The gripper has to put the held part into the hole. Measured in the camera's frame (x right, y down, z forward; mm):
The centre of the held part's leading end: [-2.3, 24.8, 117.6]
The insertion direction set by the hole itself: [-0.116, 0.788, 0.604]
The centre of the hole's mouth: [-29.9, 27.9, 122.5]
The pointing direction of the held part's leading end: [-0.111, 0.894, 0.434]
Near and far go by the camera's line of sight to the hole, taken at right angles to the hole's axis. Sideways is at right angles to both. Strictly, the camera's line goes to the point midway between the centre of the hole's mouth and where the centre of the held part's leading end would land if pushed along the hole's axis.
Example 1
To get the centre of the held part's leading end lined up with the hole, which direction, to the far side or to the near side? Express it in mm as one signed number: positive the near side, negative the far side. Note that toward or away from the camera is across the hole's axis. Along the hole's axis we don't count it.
-3.6

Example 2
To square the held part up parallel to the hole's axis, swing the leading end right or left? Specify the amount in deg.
1° right

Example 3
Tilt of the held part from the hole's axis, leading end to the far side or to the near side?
Near side

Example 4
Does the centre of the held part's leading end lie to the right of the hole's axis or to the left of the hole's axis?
Right
